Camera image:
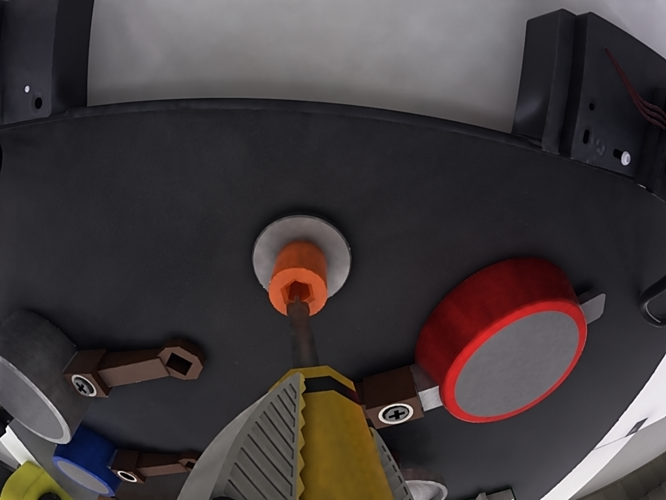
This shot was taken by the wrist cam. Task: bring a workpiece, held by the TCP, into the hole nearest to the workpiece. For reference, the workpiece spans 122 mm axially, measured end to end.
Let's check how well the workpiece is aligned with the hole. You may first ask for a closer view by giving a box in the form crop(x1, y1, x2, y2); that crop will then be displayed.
crop(250, 260, 350, 360)
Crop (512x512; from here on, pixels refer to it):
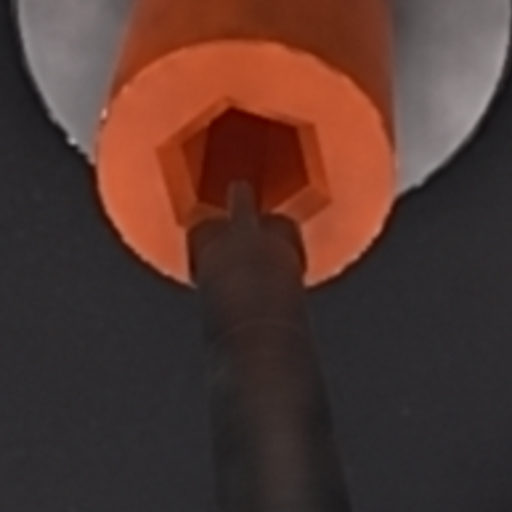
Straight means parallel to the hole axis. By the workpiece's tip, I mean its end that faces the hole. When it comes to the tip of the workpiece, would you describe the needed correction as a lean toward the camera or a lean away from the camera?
Toward
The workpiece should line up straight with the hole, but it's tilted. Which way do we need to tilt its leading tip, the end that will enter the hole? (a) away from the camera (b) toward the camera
b
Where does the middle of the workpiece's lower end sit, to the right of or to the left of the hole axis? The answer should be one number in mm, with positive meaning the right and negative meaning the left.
0.3
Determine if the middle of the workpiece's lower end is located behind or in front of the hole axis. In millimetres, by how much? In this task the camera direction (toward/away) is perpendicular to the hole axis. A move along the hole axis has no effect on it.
2.1 mm behind
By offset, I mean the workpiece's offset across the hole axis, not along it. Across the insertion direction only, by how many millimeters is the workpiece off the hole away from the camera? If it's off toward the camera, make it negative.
+2.1 mm
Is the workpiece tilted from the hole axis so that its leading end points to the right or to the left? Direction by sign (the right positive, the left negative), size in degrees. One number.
-6.1
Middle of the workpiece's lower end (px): (241, 224)
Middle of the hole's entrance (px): (244, 175)
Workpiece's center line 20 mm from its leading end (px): (257, 332)
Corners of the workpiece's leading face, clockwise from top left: (237, 170), (300, 219), (245, 276), (183, 228)
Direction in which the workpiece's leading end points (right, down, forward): [-0.16, -0.28, 0.95]
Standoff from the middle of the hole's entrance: 4.8 mm
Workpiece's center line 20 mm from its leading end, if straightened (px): (226, 362)
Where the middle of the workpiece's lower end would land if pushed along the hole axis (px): (244, 195)
